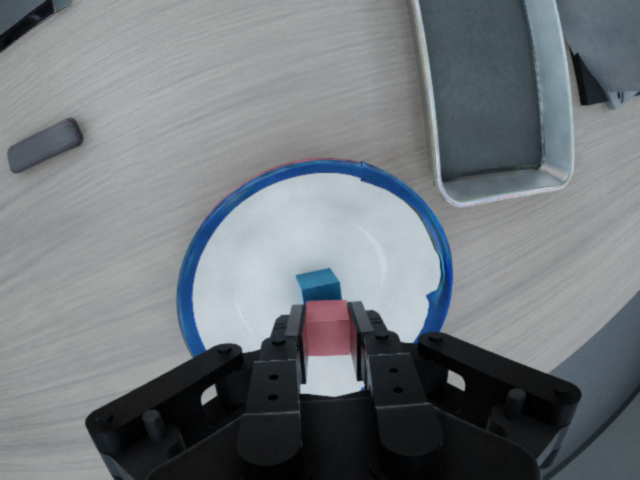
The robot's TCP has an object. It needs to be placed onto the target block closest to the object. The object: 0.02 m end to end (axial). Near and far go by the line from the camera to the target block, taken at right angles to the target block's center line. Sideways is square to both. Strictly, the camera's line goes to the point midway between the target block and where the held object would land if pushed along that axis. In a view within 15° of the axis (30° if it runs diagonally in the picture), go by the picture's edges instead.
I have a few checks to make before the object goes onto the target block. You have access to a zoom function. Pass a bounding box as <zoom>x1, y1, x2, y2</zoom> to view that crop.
<zoom>260, 250, 370, 360</zoom>
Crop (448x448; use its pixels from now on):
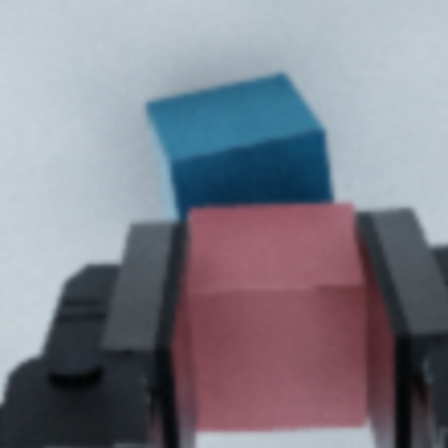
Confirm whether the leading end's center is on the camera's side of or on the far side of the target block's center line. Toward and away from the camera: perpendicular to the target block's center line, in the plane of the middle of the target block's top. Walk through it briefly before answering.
Leading end at (274, 273), target block at (258, 215)
Gap along the axis ≈ 4.1 mm
Pushed straight on, it lands at (266, 257)
Its miss has a component of 41.0 px away from the camera
Scale that way ≈ 6.68 px/mm
Offset = 41.0 / 6.68 = 6.1 mm
So: far side
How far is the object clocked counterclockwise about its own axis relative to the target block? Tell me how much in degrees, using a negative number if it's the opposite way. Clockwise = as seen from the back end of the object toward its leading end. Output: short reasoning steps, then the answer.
Across its leading end, its midline runs from (193, 275) to (354, 269)
Matched to the target block, that would run from (194, 282) to (354, 262)
So it's rolled about 6° clockwise
So: -6
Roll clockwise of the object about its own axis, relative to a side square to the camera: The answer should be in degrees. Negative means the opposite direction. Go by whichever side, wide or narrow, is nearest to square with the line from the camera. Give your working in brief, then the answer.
Across its leading end, its midline runs from (193, 275) to (354, 269)
Square to the camera, that would run from (193, 276) to (354, 268)
So it's rolled about 1° clockwise
So: +1
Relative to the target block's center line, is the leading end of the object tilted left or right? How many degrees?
right, 11°
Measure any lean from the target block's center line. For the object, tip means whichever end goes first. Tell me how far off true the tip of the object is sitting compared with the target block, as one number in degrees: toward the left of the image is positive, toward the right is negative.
-11°
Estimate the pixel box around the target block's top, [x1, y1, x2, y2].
[167, 126, 343, 301]
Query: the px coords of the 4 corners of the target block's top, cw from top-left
(167, 161), (326, 126), (343, 265), (192, 301)
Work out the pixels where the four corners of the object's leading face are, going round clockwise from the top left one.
(189, 206), (354, 200), (354, 335), (197, 340)
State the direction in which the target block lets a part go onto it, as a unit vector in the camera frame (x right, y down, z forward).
[-0.22, -0.27, 0.94]
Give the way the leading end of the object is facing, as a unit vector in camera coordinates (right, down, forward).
[-0.01, -0.29, 0.96]
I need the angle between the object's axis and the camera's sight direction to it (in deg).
30°
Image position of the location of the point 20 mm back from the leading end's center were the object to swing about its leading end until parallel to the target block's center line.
(316, 357)
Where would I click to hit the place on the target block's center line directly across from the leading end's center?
(265, 230)
